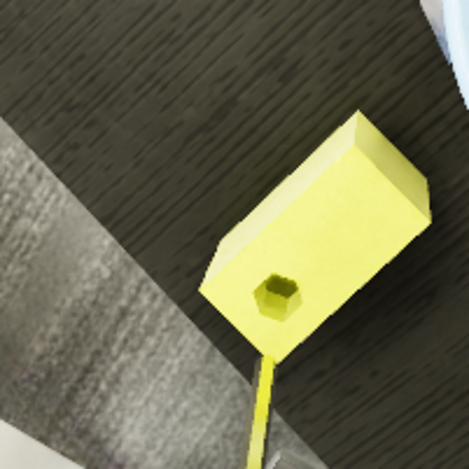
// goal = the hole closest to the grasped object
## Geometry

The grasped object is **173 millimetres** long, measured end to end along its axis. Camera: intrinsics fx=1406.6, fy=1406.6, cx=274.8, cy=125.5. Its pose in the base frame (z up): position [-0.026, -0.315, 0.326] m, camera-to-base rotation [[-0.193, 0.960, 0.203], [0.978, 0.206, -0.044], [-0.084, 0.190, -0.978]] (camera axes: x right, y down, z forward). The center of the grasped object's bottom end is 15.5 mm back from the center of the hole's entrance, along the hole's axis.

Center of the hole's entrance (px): (277, 297)
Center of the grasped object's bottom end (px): (267, 361)
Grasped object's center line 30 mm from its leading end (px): (251, 441)
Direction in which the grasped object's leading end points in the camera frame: [0.09, -0.33, 0.94]
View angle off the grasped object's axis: 29 degrees
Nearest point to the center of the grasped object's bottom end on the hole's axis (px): (271, 321)
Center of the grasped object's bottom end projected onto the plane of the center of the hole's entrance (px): (273, 336)

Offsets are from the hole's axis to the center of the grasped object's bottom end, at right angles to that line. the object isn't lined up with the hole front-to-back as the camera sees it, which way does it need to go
forward, toward the camera

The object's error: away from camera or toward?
Away from the camera.

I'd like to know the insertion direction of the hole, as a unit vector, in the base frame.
[0.00, 0.00, -1.00]

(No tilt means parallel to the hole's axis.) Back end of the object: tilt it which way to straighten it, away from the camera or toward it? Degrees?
Toward the camera, 8°

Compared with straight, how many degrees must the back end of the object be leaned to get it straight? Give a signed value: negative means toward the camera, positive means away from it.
-8°

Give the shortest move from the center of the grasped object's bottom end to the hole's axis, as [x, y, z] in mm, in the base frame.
[-8.6, -0.8, 0.0]

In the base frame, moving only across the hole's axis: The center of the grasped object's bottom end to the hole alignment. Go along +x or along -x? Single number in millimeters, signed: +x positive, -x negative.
-8.6
